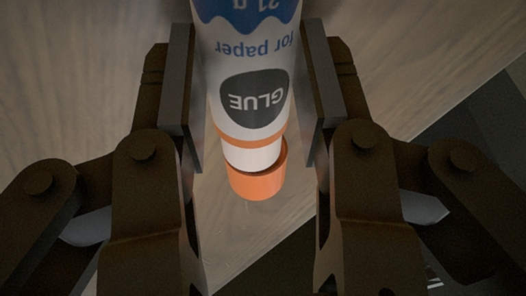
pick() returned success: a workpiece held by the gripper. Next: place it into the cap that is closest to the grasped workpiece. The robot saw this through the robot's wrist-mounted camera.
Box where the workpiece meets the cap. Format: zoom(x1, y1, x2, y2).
zoom(130, 0, 370, 240)
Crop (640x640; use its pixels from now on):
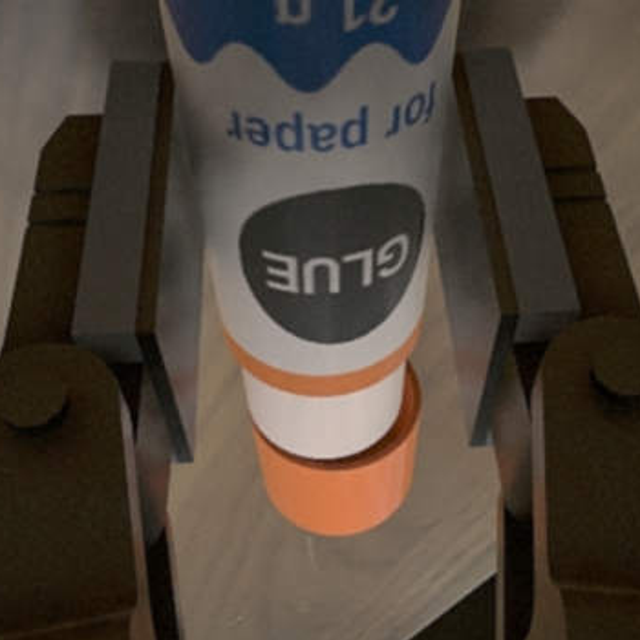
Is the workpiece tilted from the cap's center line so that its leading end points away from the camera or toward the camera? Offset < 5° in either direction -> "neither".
neither
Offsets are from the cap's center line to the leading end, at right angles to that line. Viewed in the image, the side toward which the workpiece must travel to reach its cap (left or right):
Right
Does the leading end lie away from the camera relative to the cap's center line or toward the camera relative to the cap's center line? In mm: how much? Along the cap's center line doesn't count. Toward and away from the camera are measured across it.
toward, 0.2 mm
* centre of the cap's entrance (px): (334, 394)
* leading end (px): (324, 390)
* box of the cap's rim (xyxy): [258, 333, 412, 462]
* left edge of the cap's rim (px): (255, 398)
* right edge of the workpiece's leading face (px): (401, 387)
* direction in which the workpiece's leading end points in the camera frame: [-0.01, 0.54, 0.84]
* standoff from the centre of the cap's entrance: 1.6 mm
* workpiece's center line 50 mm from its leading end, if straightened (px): (310, 145)
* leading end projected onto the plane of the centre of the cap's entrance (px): (325, 396)
